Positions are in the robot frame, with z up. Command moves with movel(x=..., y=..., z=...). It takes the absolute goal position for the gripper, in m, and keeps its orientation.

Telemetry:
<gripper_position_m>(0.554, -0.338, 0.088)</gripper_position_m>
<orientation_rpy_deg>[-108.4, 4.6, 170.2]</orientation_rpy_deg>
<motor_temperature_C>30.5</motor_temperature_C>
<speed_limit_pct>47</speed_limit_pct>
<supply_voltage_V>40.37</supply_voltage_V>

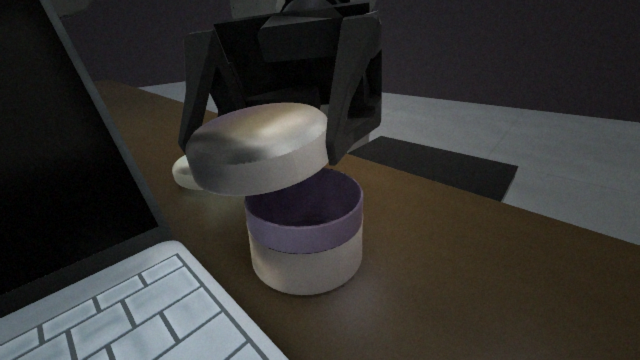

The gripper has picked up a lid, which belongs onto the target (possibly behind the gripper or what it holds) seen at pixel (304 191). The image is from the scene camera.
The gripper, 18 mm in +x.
movel(x=0.572, y=-0.338, z=0.088)
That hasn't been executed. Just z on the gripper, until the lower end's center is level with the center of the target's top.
movel(x=0.554, y=-0.338, z=0.069)
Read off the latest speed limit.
47%
